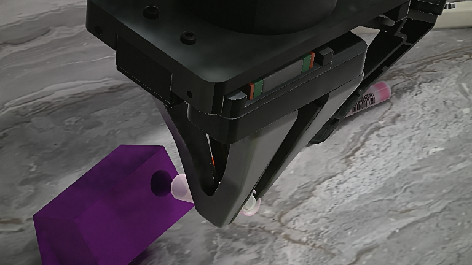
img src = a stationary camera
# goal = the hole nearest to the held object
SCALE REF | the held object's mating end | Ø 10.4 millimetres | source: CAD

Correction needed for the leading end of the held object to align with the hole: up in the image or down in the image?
up
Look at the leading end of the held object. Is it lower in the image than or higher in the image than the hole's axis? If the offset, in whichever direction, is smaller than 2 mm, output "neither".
neither
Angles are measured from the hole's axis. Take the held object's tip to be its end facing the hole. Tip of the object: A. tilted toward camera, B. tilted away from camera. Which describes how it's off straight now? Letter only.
A
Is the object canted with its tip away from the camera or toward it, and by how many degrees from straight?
Tip toward the camera, 4°
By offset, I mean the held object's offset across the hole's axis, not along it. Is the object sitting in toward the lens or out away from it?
out
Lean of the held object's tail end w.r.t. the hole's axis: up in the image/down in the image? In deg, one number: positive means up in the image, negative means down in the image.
-6
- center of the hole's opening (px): [161, 183]
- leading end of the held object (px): [180, 186]
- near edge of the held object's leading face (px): [170, 186]
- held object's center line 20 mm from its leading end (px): [214, 194]
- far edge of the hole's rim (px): [172, 184]
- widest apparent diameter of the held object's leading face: 26 px
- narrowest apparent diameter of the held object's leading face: 19 px
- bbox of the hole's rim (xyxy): [150, 169, 172, 197]
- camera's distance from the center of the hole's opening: 61.0 cm
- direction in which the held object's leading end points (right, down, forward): [-0.67, -0.12, 0.73]
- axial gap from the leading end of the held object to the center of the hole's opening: 9 mm
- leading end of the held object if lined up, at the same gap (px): [174, 184]
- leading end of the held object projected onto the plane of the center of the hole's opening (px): [167, 185]
